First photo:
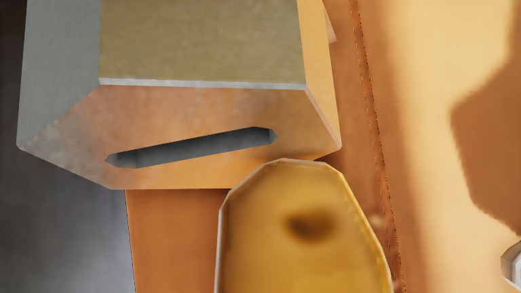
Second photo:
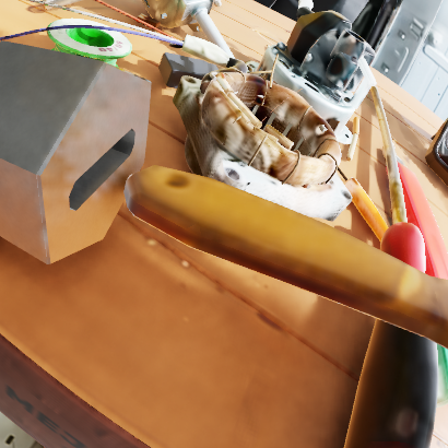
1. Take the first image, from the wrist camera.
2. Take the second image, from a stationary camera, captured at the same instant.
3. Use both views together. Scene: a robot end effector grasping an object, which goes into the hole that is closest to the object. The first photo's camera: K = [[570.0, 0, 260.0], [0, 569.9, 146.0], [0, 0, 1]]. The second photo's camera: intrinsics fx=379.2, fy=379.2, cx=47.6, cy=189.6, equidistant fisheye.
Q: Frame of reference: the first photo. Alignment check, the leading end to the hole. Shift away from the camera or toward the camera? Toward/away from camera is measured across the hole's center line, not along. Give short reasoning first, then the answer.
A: The first photo: leading end at (287, 160), hole at (189, 149)
The second photo: leading end at (130, 179), hole at (105, 167)
Let g be the gap along the axis, d the offset away from the first photo's camera, and s the offset to the right in the first photo
s ≈ 15.3 mm
In the first photo it looks 2.4 mm out along the axis: 0.94 g + 0.35 d - 0.03 s = 2.4
In the second photo it looks 0.5 mm across the axis (down is positive): 0.91 d - 0.41 s = 0.5
Solving: g = 0.3 mm, d = 7.4 mm
So: Toward
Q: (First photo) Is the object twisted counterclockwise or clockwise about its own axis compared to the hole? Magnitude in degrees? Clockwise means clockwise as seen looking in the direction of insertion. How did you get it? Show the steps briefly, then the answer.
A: Across its leading end, its midline runs from (254, 164) to (321, 156)
Matched to the hole, that would run from (255, 166) to (320, 153)
So it's rolled about 13° clockwise
So: Clockwise, 13°
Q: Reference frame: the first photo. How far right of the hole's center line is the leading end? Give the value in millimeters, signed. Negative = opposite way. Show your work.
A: Leading end at (287, 160), hole at (189, 149)
Gap along the axis ≈ 0.3 mm
Pushed straight in, it lands at (287, 158)
Its miss has a component of 96.9 px right
Scale that way ≈ 6.35 px/mm
Offset = 96.9 / 6.35 = 15.3 mm
So: 15.3
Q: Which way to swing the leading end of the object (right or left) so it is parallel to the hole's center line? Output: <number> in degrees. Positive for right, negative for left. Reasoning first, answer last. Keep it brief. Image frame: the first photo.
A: Leading end at (287, 160)
10 mm back along its center line: (294, 219)
If it were straight, that would be at (293, 219)
The difference has a component of 1.5 px right
At about 6.31 px/mm, that's 1.5 / 6.31 = 0.2 mm
Its back end leans asin(0.2 / 10) = 1° that way, so its leading end points left
So: 1
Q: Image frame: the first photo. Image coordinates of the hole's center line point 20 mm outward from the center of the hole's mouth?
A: (194, 284)
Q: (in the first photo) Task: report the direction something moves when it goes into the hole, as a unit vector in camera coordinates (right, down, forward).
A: [-0.08, -0.93, 0.35]
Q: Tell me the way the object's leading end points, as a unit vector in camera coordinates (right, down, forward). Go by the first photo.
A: [-0.10, -0.93, 0.35]
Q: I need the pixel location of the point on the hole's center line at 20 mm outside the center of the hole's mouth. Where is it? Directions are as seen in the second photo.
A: (189, 202)
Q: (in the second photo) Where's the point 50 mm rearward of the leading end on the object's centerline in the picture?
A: (311, 256)
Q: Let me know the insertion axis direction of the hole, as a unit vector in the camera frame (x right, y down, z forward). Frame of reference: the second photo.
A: [-0.78, -0.37, 0.50]
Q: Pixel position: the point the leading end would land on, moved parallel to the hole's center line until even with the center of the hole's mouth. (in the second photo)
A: (129, 179)
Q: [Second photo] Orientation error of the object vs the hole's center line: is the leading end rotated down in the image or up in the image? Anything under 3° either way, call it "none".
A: none
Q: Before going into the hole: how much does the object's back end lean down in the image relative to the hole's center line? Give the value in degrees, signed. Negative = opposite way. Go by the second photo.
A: -1
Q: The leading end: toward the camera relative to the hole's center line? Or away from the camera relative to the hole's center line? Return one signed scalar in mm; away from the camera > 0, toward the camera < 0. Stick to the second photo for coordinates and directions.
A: 17.0
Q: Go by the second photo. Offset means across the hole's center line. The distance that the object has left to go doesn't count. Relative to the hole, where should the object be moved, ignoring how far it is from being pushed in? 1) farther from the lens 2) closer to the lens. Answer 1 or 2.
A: 2
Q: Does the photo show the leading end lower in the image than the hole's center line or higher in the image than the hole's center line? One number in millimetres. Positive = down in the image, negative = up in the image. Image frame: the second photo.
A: 0.5
